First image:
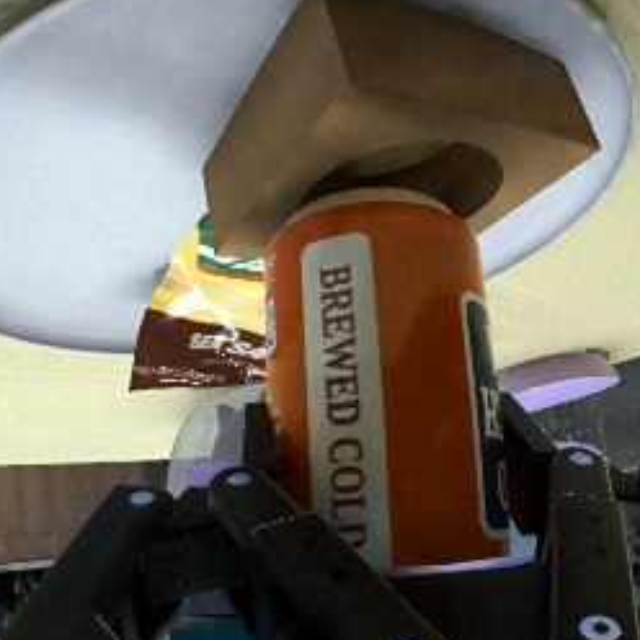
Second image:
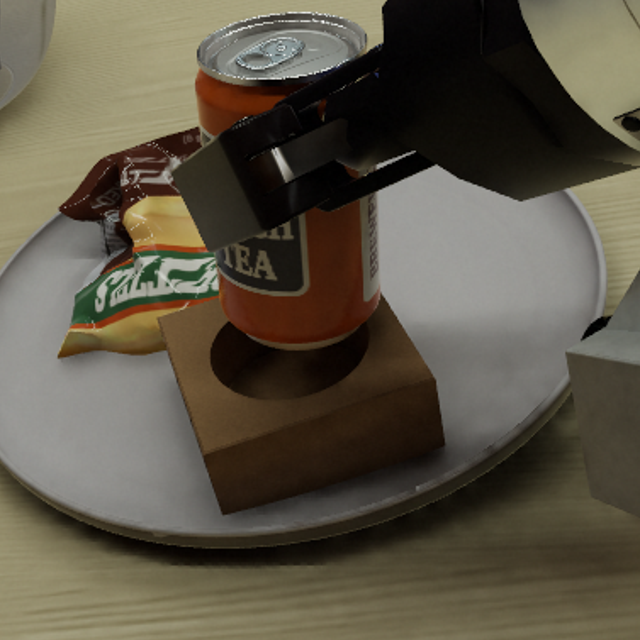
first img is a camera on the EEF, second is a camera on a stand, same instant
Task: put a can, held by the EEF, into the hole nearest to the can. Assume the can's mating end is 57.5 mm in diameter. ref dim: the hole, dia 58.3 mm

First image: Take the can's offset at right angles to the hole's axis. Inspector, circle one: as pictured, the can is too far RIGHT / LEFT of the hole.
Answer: Left

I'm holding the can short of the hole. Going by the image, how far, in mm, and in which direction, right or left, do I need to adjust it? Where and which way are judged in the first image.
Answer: 10.7 mm, right

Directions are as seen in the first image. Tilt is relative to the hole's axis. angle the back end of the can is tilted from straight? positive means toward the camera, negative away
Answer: +3°

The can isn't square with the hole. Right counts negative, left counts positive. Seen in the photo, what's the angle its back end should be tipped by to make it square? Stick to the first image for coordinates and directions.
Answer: -7°

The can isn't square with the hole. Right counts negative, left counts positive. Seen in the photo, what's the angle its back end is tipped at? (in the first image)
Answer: 7°

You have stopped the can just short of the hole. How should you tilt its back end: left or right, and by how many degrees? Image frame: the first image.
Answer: Right, 7°
